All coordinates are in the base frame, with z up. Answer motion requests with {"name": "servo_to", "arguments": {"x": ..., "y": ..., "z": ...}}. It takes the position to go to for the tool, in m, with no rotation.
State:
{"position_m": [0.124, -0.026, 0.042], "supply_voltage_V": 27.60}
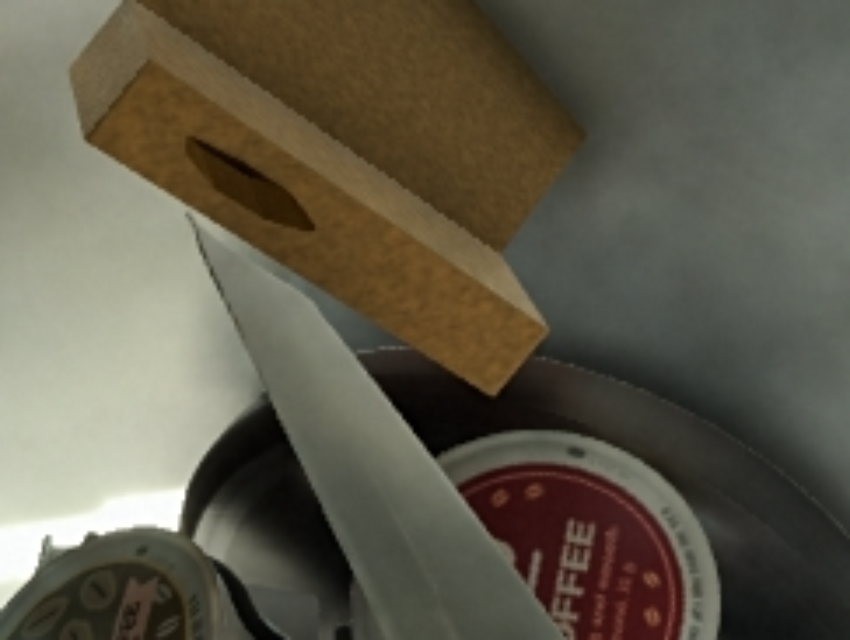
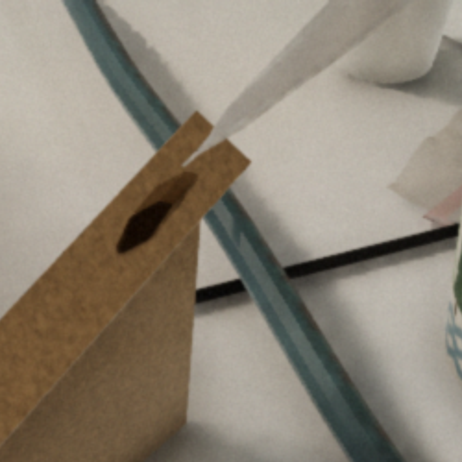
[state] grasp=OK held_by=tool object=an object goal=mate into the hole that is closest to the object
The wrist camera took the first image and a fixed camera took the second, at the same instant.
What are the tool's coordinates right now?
[0.124, -0.026, 0.042]

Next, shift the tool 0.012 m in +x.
{"name": "servo_to", "arguments": {"x": 0.136, "y": -0.026, "z": 0.042}}
